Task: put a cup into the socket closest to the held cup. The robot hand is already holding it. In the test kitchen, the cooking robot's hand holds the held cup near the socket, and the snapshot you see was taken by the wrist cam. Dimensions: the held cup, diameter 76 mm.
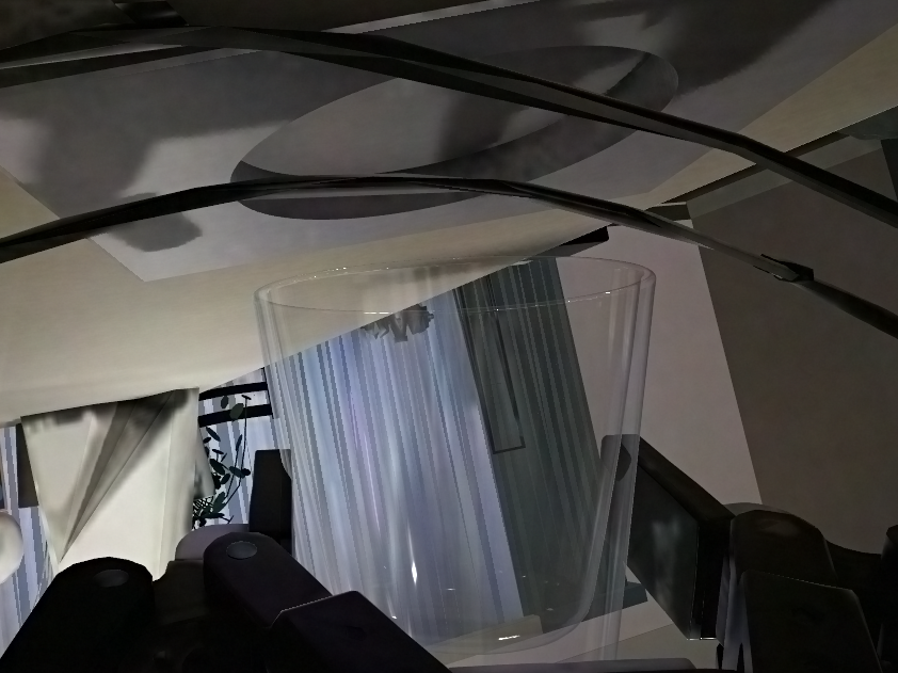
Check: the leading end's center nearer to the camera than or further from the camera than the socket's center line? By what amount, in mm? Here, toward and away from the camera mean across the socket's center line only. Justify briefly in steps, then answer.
Leading end at (444, 289), socket at (443, 153)
Gap along the axis ≈ 22.5 mm
Pushed straight in, it lands at (422, 181)
Its miss has a component of 22.0 px further from the camera
Scale that way ≈ 1.46 px/mm
Offset = 22.0 / 1.46 = 15.1 mm
Answer: Further, 15.1 mm

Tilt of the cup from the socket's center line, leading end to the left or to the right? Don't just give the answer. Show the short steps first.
Leading end at (444, 289)
50 mm back along its center line: (456, 549)
If it were straight, that would be at (496, 546)
The difference has a component of 39.9 px to the left
At about 5.35 px/mm, that's 39.9 / 5.35 = 7.5 mm
Its tail end leans asin(7.5 / 50) = 9° that way, so its leading end points to the right
Answer: Right

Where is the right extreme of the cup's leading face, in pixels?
(651, 278)

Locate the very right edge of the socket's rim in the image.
(672, 98)

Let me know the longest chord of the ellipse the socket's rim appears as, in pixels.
462 px

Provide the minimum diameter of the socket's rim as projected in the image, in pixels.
136 px

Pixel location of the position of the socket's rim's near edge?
(430, 68)

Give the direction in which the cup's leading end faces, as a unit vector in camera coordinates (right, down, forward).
[-0.03, -0.99, 0.11]

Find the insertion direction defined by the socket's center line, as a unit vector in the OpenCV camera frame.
[-0.17, -0.98, 0.14]

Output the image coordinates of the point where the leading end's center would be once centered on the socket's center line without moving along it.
(468, 273)

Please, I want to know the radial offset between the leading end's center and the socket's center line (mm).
15.9 mm
